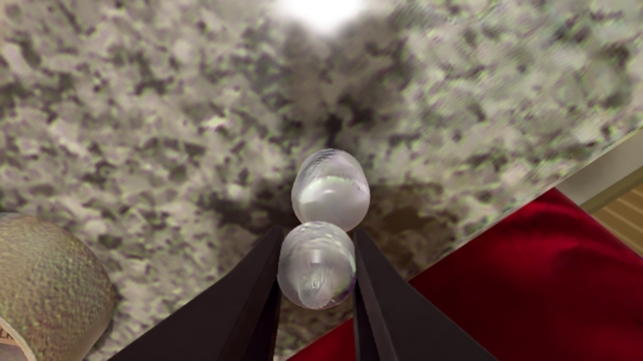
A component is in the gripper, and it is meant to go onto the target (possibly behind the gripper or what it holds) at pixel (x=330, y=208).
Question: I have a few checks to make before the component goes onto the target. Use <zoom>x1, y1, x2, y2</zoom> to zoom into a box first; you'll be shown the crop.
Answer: <zoom>220, 180, 380, 340</zoom>
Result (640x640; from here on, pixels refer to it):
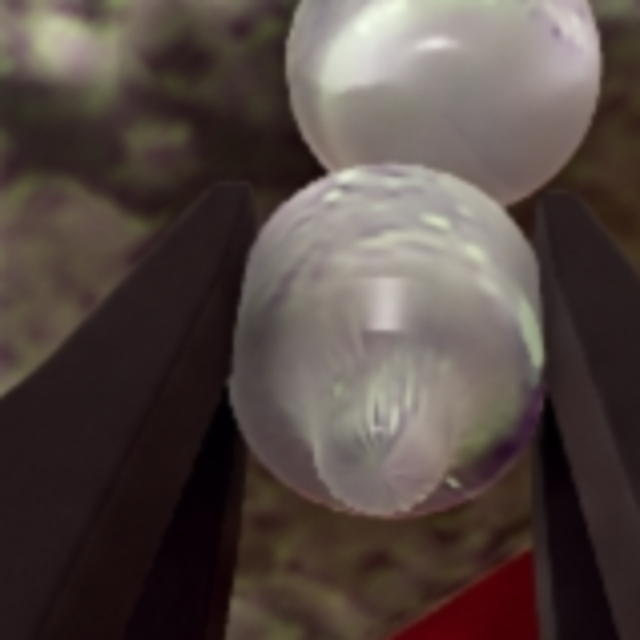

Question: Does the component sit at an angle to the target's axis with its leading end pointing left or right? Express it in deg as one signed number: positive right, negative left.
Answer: +0.1

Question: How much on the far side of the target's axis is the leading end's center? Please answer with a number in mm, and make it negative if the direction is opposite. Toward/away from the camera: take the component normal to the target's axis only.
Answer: +5.4

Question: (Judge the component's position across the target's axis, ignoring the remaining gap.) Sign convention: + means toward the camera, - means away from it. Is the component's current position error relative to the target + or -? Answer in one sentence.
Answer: The error is -.

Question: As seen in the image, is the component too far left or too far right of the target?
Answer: Too far left

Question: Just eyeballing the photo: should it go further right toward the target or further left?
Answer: It should go further right.

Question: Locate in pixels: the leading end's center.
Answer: (393, 291)

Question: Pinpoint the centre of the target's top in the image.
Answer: (442, 112)

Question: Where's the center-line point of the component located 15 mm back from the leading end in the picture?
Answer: (383, 413)

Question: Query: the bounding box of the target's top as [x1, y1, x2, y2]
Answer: [346, 22, 538, 198]

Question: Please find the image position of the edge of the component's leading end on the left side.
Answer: (243, 283)

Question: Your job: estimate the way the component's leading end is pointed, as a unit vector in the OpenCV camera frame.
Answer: [0.03, -0.37, 0.93]

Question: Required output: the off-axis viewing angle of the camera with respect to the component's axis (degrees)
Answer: 32.5°

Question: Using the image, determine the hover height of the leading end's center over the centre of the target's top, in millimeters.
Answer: 21.5 mm

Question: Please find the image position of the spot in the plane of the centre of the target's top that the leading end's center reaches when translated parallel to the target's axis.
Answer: (402, 164)

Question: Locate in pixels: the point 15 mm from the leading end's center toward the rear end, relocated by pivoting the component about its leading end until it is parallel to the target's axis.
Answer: (384, 409)
